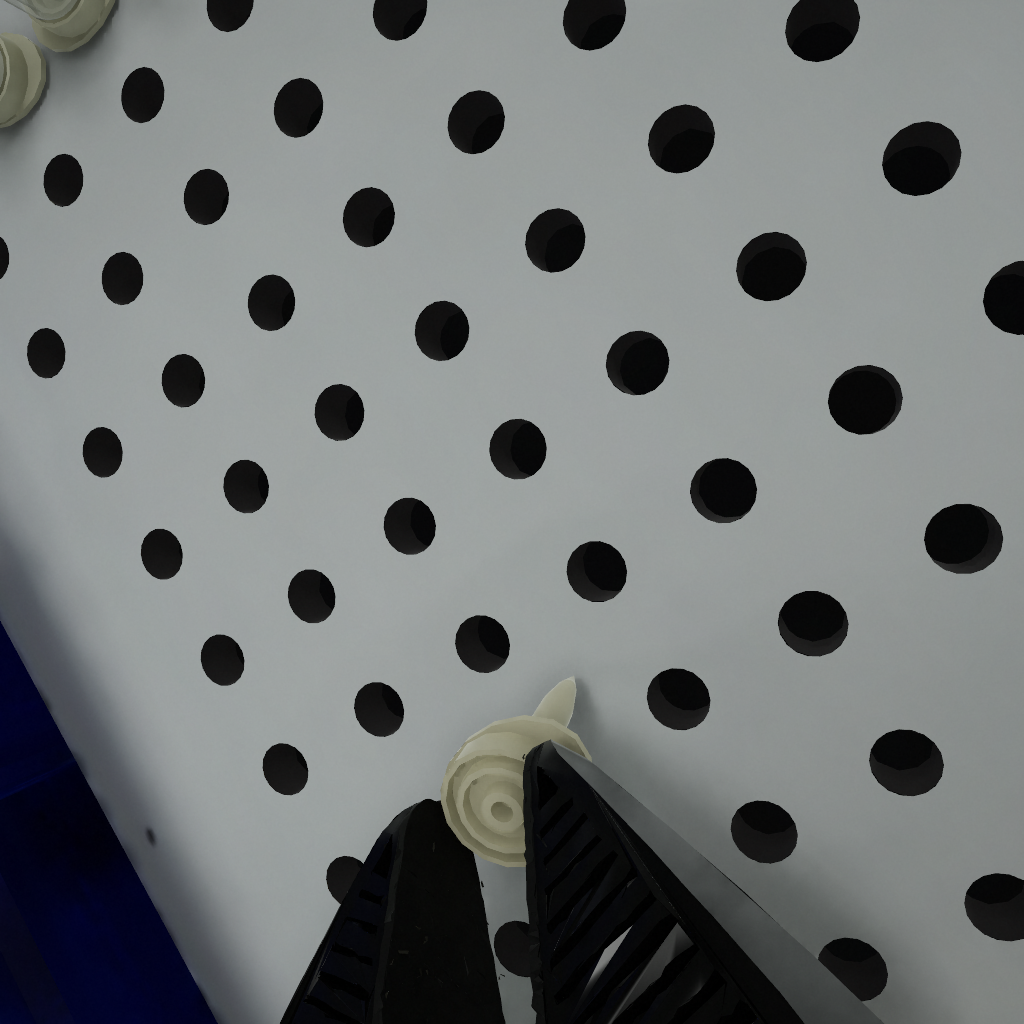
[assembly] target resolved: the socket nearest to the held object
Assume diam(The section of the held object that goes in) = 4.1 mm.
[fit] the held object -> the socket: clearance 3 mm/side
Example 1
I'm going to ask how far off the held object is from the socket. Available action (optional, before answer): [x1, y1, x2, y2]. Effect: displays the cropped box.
[430, 480, 840, 890]
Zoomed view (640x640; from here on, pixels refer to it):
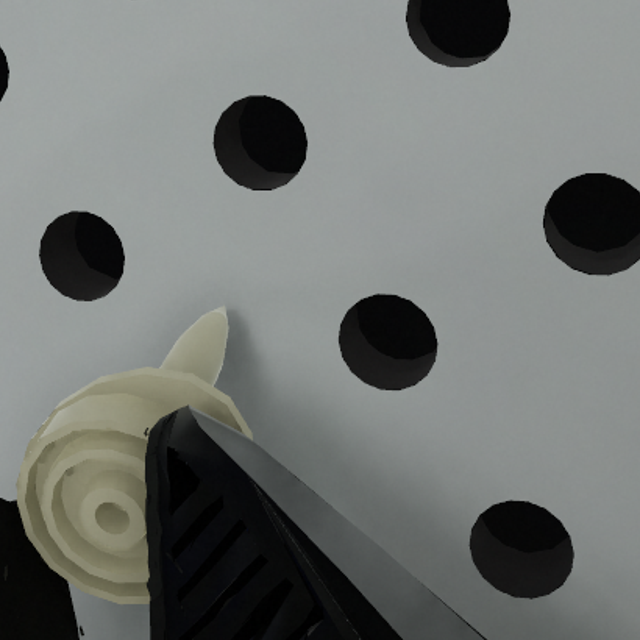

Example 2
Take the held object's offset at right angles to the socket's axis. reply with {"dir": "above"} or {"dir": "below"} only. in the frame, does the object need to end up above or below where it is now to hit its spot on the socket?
{"dir": "above"}

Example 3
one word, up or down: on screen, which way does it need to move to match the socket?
up

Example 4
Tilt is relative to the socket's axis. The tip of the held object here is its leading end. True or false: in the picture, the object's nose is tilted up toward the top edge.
True

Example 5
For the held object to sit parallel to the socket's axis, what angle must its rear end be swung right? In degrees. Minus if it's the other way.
-1
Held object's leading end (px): (224, 305)
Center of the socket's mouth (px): (259, 143)
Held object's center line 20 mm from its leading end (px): (174, 400)
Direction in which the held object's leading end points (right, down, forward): [0.30, -0.27, 0.92]
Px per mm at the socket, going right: 9.2
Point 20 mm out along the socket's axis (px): (208, 173)
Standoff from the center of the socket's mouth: 3 mm
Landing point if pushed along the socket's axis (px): (231, 298)
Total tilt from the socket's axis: 11°
